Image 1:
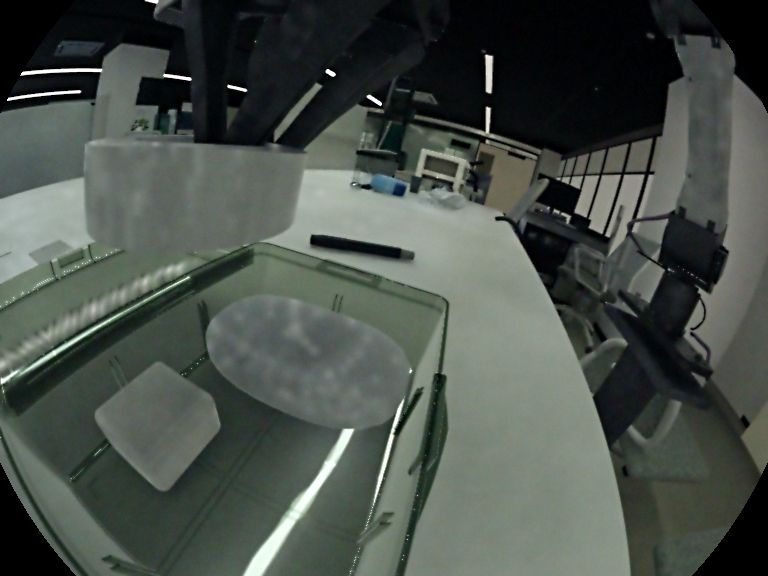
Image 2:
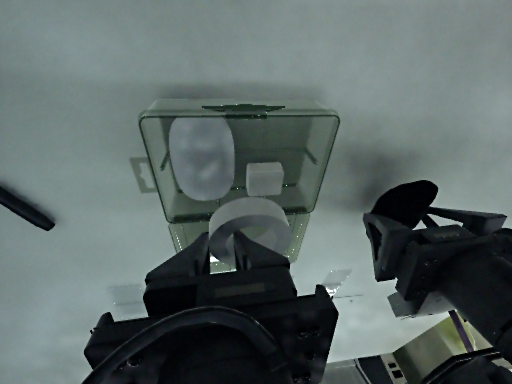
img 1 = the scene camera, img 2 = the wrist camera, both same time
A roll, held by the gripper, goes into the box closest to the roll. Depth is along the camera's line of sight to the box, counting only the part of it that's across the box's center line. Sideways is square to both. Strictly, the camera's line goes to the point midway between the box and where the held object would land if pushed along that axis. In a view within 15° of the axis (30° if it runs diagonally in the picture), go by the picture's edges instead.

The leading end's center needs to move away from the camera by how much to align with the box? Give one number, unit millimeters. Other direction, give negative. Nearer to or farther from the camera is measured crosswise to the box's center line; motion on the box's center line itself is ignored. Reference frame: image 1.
-19.1

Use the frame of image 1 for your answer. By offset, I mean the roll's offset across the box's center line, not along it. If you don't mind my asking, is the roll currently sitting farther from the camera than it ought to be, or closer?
farther

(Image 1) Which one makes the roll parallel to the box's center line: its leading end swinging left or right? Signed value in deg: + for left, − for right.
-2

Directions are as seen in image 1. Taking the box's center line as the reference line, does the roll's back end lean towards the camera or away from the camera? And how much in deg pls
2° towards

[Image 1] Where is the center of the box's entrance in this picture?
(255, 346)

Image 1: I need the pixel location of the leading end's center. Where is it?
(194, 209)

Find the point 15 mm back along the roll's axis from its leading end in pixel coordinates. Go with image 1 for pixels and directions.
(198, 159)

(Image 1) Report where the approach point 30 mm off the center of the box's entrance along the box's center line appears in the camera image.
(256, 255)

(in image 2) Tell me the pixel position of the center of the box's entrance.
(244, 175)

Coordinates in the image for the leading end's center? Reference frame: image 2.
(248, 224)

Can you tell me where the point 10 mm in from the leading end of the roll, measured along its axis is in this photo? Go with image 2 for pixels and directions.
(249, 233)

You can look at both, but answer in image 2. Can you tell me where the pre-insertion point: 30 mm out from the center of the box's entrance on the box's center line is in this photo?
(249, 196)

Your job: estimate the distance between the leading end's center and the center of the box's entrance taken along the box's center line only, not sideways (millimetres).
37.6

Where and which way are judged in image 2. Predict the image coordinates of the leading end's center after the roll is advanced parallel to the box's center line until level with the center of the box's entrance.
(243, 197)

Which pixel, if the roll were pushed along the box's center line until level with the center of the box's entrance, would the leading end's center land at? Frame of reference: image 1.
(199, 316)
